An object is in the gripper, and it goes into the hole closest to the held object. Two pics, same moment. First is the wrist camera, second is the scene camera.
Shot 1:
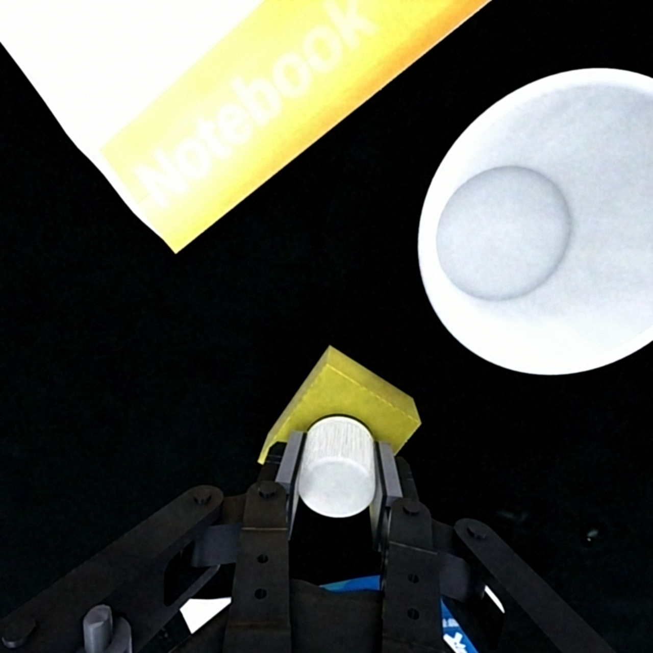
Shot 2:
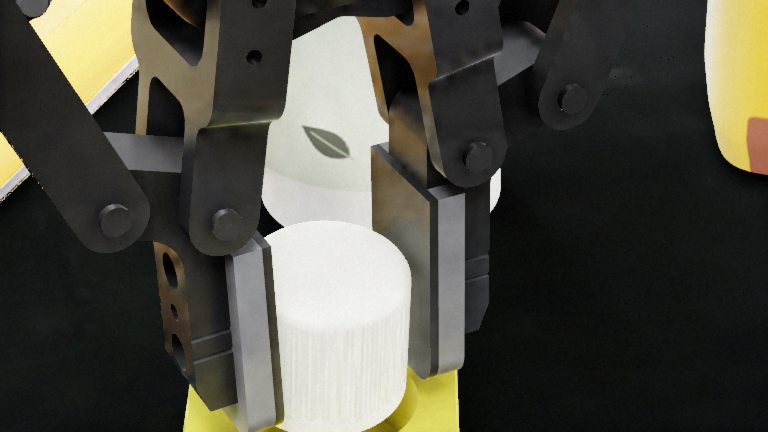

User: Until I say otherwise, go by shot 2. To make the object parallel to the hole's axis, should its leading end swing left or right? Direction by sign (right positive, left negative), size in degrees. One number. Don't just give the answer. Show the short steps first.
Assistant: Leading end at (323, 380)
20 mm back along its center line: (325, 293)
If it were straight, that would be at (320, 286)
The difference has a component of 5.0 px right
At about 5.85 px/mm, that's 5.0 / 5.85 = 0.9 mm
Its back end leans asin(0.9 / 20) = 3° that way, so its leading end points left
Final answer: 3

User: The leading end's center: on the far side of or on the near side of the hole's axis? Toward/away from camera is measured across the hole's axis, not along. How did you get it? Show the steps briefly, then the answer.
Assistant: Shot 2: leading end at (323, 380), hole at (329, 397)
Shot 1: leading end at (339, 445), hole at (339, 446)
Let g be the gap along the axis, d the offset away from shot 2's camera, and s the offset to the right in shot 2
s ≈ -1.0 mm
In shot 2 it looks 3.1 mm out along the axis: 0.8 g + 0.61 d = 3.1
In shot 1 it looks -0.4 mm out along the axis: 0.54 g - 0.74 d + 0.4 s = -0.4
Solving: g = 2.5 mm, d = 1.8 mm
Final answer: Far side

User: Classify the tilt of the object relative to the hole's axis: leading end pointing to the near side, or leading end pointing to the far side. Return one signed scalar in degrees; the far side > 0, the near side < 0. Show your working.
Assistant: Leading end at (323, 380)
20 mm back along its center line: (325, 293)
If it were straight, that would be at (320, 286)
The difference has a component of 6.8 px to the near side
At about 3.31 px/mm, that's 6.8 / 3.31 = 2.1 mm
Its back end leans asin(2.1 / 20) = 6° that way, so its leading end points to the far side
Final answer: 6
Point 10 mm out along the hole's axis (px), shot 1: (338, 459)
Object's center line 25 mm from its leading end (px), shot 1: (336, 489)
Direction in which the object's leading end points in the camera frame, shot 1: [0.07, -0.37, 0.92]
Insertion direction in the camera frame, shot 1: [0.06, -0.27, 0.96]
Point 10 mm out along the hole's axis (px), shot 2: (328, 351)
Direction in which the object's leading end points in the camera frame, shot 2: [-0.03, 0.78, 0.62]
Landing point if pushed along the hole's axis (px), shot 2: (324, 391)
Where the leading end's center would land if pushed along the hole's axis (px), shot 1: (339, 441)
